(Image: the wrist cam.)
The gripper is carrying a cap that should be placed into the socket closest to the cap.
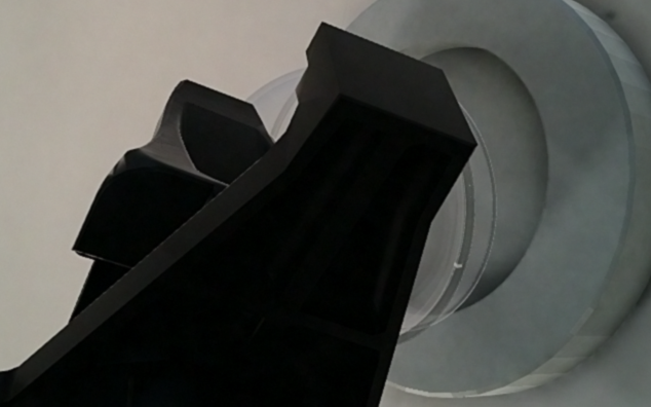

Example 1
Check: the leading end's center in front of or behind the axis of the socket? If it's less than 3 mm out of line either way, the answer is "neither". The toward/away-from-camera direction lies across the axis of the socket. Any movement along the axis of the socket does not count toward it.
behind
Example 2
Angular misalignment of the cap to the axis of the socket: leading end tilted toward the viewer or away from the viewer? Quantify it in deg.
away, 0.5 degrees
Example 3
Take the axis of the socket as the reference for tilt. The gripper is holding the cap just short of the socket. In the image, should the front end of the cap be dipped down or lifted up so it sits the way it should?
down
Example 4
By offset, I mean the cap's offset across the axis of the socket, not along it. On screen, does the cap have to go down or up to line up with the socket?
Up
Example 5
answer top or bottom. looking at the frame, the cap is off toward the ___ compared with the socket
bottom
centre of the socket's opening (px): (421, 174)
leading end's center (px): (386, 199)
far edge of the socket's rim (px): (327, 160)
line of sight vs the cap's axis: 42.1 degrees
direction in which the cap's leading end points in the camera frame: [0.80, 0.05, 0.60]
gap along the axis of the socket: 6 mm
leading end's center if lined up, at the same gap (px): (409, 171)
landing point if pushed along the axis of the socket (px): (399, 201)
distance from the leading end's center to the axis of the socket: 12 mm
